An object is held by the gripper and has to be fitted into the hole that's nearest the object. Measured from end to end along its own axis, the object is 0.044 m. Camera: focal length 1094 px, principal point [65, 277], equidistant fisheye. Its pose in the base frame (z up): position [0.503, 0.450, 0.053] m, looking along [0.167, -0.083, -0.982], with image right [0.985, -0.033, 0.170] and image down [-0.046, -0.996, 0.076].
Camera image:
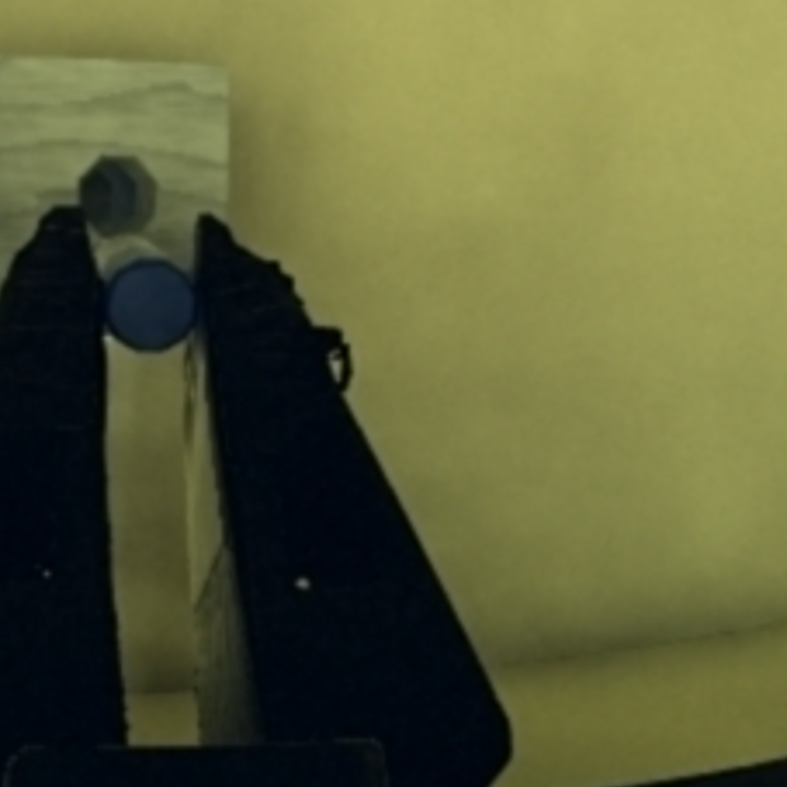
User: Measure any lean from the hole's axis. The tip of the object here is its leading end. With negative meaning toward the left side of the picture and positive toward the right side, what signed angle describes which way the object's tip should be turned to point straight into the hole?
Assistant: -10°

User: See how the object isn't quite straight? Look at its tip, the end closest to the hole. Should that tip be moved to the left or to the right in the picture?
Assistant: Left

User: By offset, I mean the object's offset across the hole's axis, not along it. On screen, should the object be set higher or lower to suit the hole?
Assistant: higher

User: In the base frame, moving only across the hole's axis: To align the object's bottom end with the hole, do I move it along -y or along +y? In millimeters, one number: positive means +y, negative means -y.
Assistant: +9.2

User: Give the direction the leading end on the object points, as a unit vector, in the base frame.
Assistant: [0.17, 0.00, -0.98]

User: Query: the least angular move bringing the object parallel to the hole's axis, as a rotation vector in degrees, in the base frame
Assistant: [0, 10, 0]
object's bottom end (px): [125, 268]
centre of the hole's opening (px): [118, 197]
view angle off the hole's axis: 13 degrees

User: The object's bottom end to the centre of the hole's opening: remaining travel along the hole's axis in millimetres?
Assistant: Can't tell exactly from nearly end-on: roughly 0 to 10 mm. A look from the side would settle it.
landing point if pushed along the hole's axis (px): [123, 268]
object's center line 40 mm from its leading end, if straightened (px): [221, 298]
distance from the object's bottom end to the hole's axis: 9.2 mm
